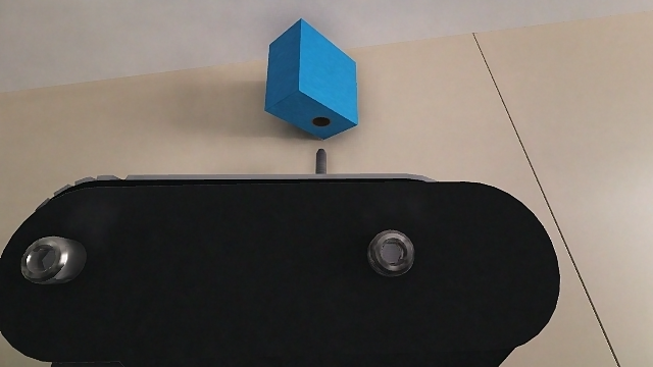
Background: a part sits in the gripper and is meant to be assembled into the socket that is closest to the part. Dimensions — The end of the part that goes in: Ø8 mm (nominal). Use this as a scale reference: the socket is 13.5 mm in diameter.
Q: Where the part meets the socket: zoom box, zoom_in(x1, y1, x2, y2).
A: zoom_in(280, 80, 390, 190)
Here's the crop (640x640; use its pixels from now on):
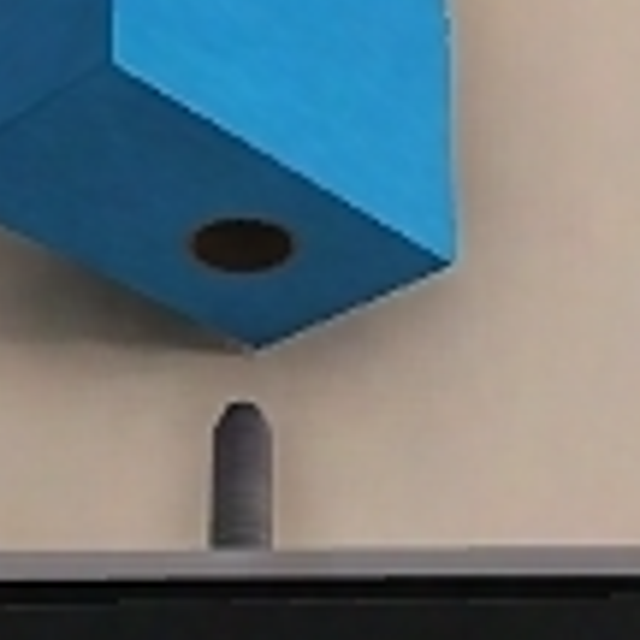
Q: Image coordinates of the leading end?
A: (242, 411)
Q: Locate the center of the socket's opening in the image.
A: (242, 246)
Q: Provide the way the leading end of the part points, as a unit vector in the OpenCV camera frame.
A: [0.00, -0.84, 0.54]
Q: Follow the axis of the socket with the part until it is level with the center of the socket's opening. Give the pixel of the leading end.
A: (243, 257)
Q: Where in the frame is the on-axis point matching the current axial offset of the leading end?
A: (240, 402)
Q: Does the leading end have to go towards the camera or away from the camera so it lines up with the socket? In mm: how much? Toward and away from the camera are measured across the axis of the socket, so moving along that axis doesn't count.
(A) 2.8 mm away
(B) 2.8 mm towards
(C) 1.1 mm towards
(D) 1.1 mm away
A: B
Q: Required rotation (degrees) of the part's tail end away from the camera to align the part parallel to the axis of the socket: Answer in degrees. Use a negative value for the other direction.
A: 13
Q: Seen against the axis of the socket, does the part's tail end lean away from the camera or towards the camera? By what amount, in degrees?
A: Towards, 13°
